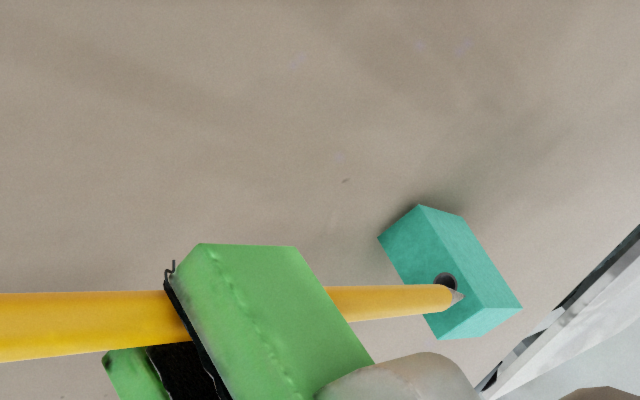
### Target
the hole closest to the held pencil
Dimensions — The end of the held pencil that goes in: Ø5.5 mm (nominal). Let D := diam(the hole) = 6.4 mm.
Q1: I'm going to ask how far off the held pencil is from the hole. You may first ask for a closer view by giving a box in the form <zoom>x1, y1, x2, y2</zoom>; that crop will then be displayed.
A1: <zoom>400, 250, 500, 350</zoom>
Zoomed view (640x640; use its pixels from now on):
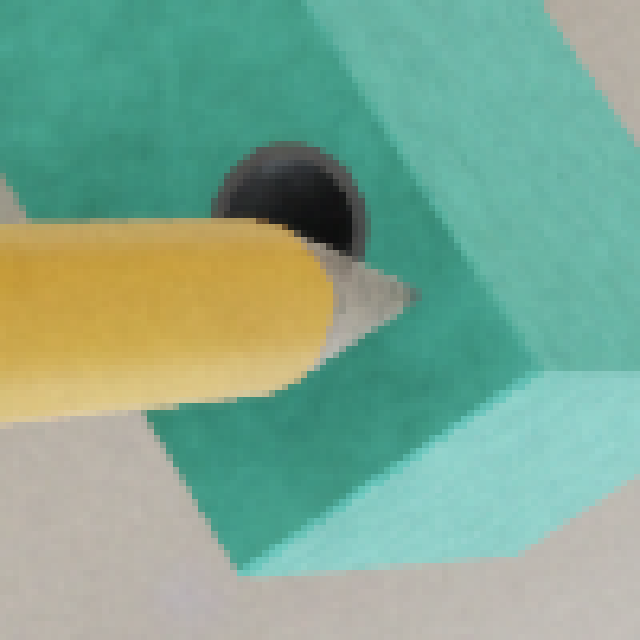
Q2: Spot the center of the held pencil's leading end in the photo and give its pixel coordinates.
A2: (415, 294)
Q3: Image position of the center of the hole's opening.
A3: (288, 226)
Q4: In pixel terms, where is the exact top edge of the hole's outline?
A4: (291, 157)
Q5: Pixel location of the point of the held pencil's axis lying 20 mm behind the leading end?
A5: (251, 306)
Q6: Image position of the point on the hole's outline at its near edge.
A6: (353, 230)
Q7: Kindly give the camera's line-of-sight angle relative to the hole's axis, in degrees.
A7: 24 degrees
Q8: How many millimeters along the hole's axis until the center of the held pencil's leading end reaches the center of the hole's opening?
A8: 0.8 mm
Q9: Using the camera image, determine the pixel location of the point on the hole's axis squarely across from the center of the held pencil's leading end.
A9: (281, 226)
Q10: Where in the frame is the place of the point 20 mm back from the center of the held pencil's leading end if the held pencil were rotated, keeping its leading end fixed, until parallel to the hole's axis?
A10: (231, 285)
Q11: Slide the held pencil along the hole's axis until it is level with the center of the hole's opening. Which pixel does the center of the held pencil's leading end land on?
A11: (422, 295)
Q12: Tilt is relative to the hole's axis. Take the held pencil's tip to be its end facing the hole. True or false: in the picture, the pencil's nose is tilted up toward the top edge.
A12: True
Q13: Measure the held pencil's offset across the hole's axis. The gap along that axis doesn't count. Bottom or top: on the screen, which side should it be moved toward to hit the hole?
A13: top
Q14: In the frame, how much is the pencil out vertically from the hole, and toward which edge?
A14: 2.7 mm, toward the bottom edge
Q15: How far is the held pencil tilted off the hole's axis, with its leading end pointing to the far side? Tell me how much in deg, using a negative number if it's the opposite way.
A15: 3
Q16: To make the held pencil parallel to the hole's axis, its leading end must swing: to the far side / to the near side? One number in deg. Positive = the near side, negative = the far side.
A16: 3
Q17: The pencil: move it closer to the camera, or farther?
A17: Farther
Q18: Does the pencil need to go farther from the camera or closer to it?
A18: Farther from the camera, by 6.6 mm.
